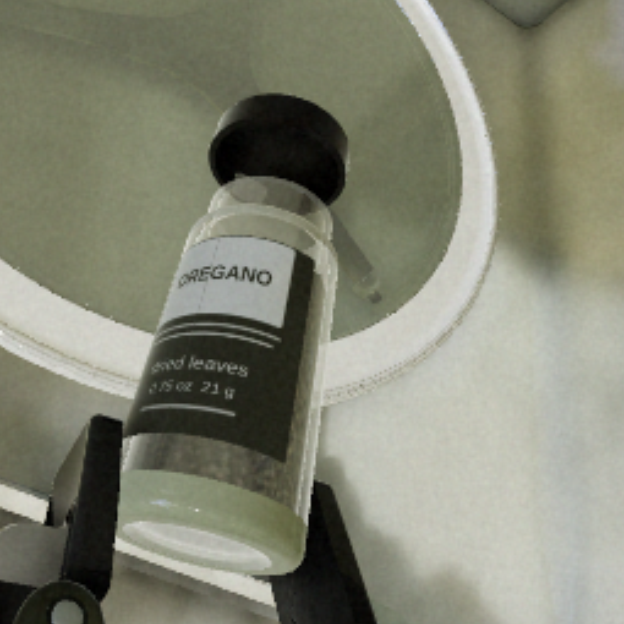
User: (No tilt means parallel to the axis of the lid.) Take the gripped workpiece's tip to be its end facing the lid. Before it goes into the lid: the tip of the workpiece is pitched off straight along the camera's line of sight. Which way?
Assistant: Away from the lens
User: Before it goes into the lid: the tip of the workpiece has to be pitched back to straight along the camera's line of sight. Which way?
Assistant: Toward the lens
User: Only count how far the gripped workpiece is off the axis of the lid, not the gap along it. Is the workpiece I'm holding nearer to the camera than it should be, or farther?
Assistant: It's farther than it should be.
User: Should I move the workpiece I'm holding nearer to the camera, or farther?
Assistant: I should move it nearer.
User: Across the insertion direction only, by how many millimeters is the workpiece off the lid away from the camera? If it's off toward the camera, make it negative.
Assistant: +2.1 mm
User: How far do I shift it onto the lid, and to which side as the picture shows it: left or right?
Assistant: 2.2 mm to the left
